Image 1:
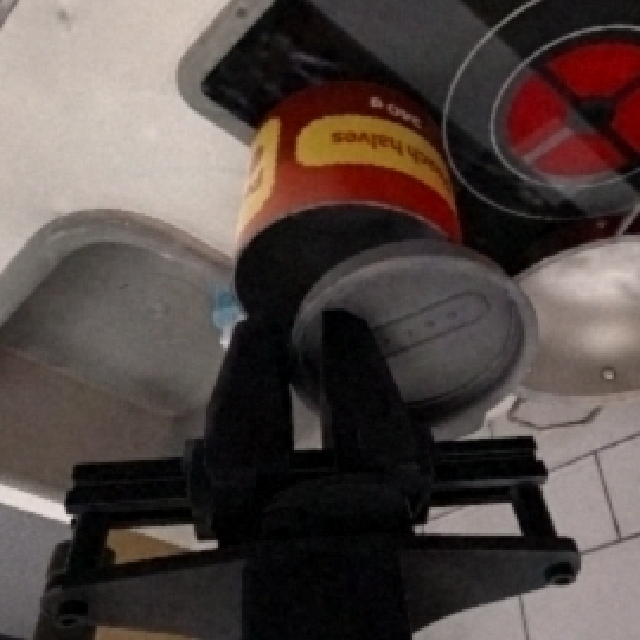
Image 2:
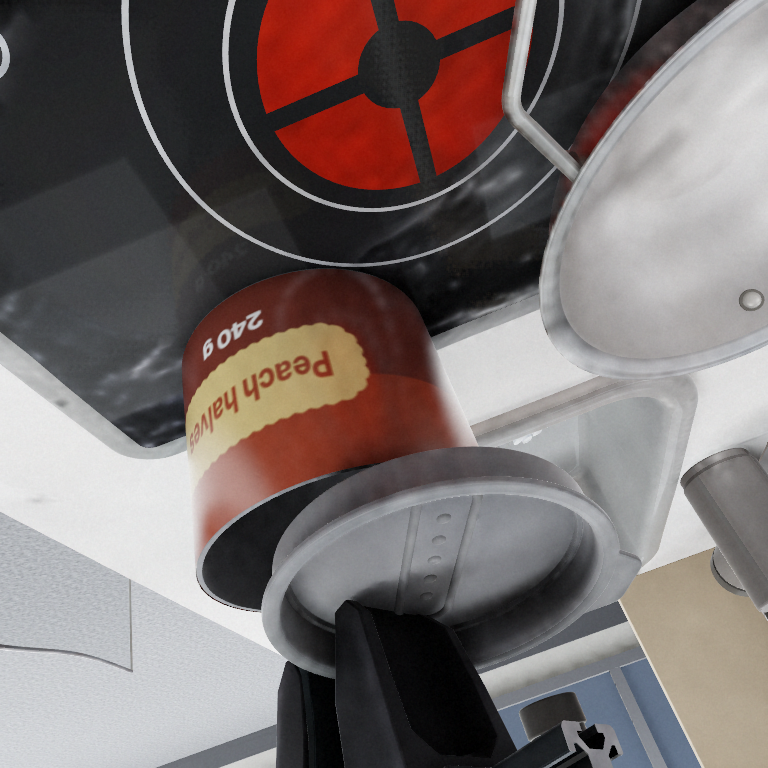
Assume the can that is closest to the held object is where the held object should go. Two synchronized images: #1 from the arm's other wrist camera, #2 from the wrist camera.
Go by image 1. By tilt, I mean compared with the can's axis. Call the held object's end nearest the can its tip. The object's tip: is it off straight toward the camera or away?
Away, by 9.3°.
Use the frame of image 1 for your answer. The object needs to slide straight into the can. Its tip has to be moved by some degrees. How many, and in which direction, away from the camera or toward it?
9.3 degrees, toward the camera.
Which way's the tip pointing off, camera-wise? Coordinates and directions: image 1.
Away from the camera.
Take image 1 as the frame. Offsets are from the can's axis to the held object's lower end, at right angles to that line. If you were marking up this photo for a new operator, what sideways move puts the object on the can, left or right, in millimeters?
Left, 15.1 mm
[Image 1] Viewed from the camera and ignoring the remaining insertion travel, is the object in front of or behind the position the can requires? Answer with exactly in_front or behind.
behind
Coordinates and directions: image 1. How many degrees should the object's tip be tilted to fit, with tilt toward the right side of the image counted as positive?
6.2°
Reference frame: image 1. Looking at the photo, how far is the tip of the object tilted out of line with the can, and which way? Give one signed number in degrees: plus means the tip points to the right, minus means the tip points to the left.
-6.2°
